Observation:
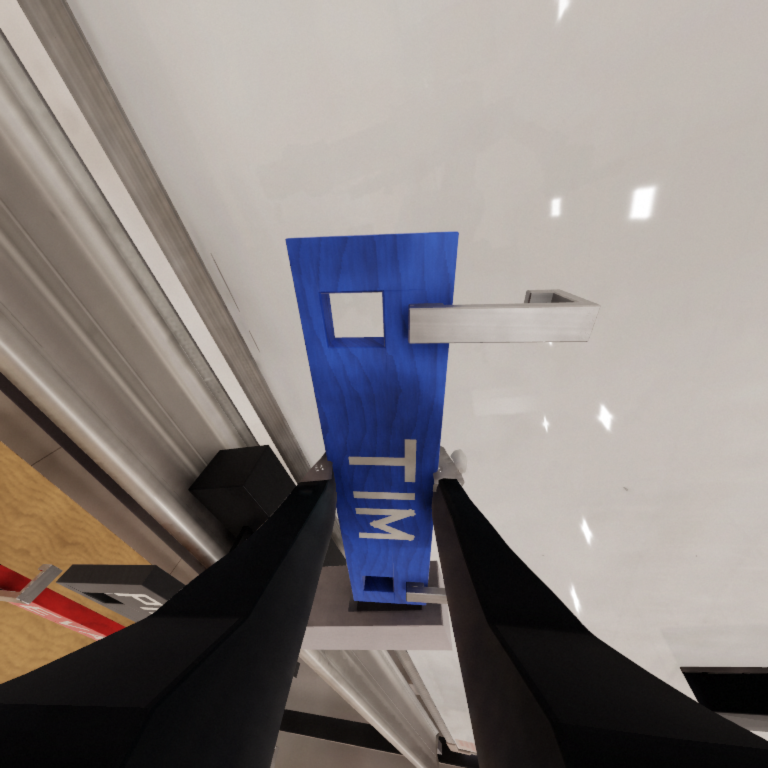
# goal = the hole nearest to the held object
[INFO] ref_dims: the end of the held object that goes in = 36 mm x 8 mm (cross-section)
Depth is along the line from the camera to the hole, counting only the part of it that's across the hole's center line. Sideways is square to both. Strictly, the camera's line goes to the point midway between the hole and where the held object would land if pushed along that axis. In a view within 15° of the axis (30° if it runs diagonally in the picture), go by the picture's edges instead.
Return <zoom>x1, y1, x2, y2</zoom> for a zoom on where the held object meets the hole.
<zoom>210, 300, 580, 670</zoom>
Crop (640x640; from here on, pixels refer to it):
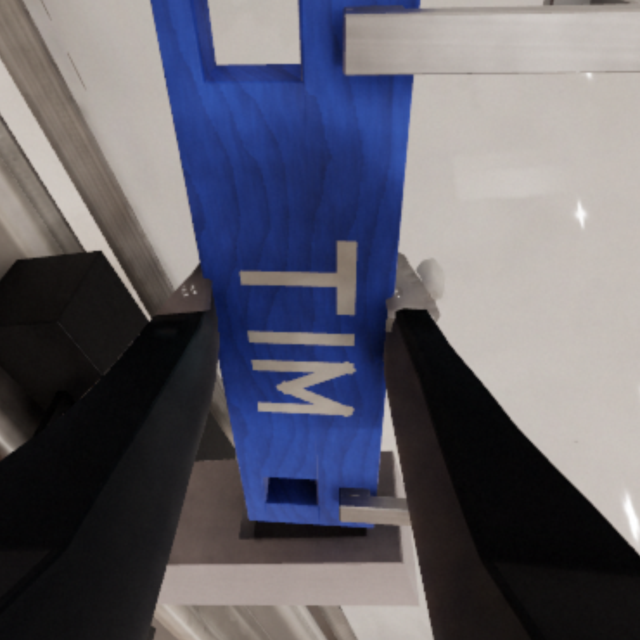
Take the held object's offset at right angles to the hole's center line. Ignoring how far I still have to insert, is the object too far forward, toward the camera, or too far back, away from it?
It's too far forward.
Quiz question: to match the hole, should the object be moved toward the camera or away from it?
Away from it
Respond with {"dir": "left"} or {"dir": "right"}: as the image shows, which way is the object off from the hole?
{"dir": "right"}
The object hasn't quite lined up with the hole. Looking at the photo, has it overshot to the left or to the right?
It has overshot to the right.
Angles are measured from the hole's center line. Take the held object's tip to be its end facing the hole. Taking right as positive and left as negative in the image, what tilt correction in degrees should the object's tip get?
12°
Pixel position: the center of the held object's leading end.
[311, 508]
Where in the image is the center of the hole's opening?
[302, 514]
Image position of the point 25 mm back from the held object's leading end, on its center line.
[309, 462]
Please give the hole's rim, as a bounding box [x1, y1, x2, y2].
[238, 490, 366, 539]
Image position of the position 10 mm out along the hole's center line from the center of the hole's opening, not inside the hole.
[293, 500]
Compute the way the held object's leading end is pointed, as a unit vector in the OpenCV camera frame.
[0.04, 0.87, 0.49]
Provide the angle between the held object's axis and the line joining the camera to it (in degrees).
23
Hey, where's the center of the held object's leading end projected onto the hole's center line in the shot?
[294, 501]
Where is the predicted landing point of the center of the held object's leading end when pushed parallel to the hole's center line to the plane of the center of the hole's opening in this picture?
[318, 521]
